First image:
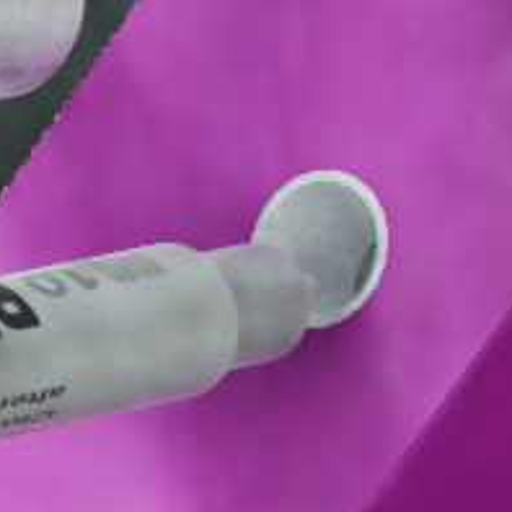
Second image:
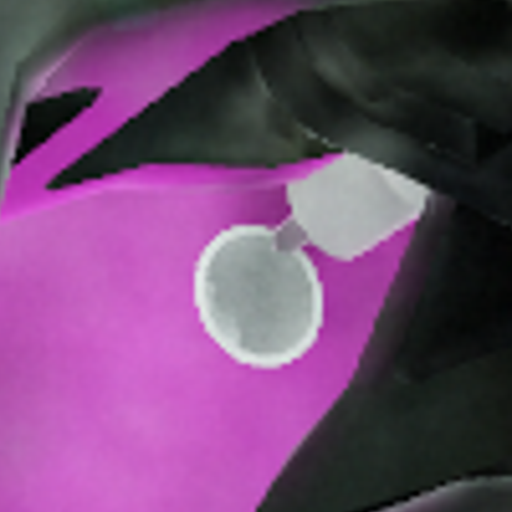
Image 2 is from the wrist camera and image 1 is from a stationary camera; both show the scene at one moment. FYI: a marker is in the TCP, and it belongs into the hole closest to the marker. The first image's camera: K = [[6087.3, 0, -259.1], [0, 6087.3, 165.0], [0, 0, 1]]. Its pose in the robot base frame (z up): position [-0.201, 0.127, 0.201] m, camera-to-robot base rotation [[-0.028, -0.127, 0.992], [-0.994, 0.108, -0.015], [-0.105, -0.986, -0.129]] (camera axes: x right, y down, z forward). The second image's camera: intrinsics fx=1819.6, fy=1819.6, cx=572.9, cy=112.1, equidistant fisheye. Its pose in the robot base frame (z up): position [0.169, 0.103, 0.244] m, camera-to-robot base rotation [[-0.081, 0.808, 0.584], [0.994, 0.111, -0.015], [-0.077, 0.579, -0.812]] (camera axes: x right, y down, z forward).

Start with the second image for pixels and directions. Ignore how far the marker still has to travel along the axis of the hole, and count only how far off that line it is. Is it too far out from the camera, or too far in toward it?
Too far out from the camera, 2.5 mm.
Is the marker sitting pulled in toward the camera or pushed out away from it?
Pushed out away from the camera, 2.5 mm.
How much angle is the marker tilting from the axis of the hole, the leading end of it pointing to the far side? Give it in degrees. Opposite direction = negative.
-17
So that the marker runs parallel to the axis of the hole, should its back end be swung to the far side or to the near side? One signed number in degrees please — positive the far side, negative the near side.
-17
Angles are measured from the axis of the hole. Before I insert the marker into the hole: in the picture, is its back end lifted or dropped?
Lifted
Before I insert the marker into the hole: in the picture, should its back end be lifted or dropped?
Dropped
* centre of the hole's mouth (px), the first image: x=318, y=249
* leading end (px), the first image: x=313, y=290
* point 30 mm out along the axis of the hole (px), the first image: x=107, y=172
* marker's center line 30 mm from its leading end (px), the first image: x=77, y=340
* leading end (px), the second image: x=277, y=245
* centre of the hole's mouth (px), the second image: x=260, y=294
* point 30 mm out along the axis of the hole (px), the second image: x=452, y=203
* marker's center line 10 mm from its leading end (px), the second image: x=352, y=194
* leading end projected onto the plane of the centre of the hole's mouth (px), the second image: x=265, y=252
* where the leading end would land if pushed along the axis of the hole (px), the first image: x=328, y=296
